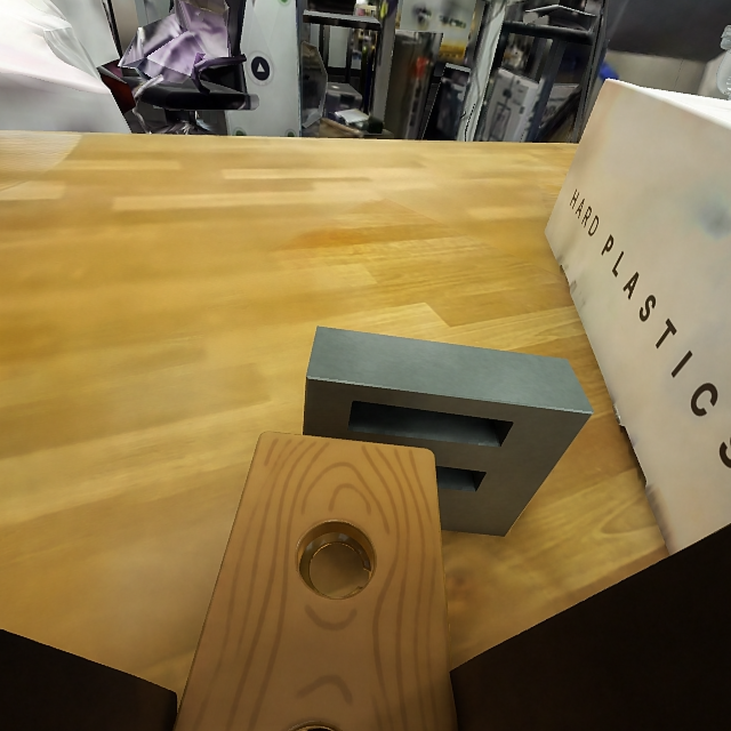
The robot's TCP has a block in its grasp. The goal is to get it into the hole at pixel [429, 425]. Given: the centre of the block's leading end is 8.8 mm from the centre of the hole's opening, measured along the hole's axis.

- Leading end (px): (346,447)
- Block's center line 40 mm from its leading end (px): (326,642)
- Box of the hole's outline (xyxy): [347, 400, 515, 448]
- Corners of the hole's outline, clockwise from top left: (352,400), (515,420), (499,448), (347,430)
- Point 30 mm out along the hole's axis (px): (440,538)
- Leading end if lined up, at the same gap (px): (432,453)
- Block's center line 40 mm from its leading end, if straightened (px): (328,638)
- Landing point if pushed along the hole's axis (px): (348,419)
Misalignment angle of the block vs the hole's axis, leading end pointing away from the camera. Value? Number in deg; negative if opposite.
-3
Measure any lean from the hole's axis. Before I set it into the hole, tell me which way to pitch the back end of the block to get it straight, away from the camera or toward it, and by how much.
Toward the camera by 3°
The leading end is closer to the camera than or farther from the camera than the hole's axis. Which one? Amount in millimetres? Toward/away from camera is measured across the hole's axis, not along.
Closer, 2.1 mm
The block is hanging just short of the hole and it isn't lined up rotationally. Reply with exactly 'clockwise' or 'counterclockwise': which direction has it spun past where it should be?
counterclockwise
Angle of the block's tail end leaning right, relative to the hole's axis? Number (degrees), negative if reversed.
-1
